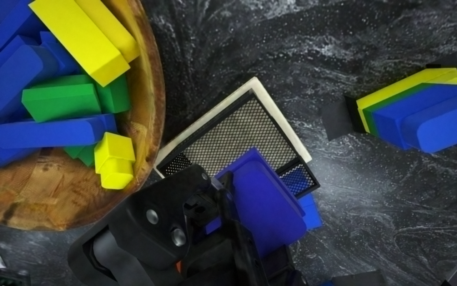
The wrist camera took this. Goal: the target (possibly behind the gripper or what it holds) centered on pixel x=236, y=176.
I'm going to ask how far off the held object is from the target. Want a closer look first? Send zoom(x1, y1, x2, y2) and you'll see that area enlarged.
zoom(160, 6, 440, 286)
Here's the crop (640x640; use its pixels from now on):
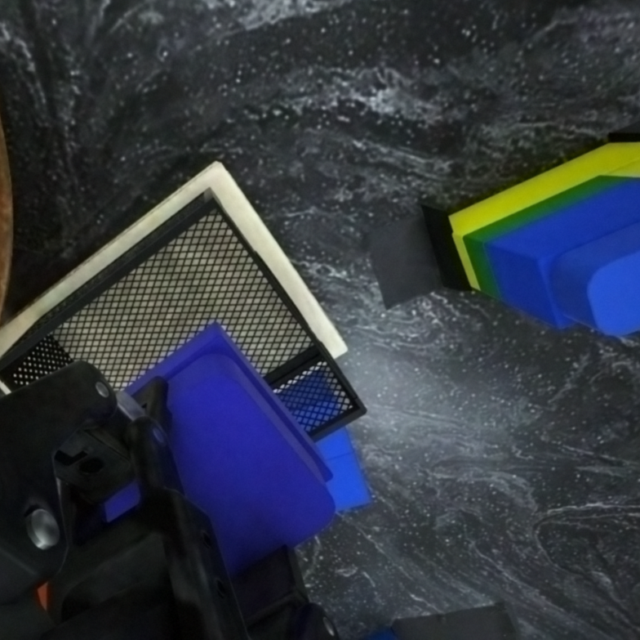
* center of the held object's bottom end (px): [200, 435]
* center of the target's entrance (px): [175, 389]
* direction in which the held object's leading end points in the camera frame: [0.05, -0.23, 0.97]
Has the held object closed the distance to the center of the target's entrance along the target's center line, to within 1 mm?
no
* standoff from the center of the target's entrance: 10 mm
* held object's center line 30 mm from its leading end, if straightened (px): [200, 487]
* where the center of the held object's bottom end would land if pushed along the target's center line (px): [200, 422]
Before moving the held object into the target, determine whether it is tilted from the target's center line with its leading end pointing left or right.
left
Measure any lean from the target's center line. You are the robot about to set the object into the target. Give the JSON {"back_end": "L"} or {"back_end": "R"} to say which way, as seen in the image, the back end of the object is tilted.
{"back_end": "R"}
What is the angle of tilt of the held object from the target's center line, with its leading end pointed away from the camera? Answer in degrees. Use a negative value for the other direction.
4
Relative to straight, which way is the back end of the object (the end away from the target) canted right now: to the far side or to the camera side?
Camera side
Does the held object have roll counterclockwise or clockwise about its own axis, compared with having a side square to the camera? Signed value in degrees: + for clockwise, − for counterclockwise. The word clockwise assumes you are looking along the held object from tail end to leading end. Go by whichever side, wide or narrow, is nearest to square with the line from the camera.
-33
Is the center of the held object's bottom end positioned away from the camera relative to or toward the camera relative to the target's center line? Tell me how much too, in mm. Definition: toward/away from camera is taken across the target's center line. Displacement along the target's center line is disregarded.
away, 14 mm
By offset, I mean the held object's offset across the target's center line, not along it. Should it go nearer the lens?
Yes
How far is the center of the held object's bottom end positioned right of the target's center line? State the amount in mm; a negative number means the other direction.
10
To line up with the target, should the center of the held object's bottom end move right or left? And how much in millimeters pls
left, 10 mm
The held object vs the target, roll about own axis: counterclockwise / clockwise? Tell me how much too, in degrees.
counterclockwise, 1°
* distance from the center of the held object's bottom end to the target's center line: 17 mm
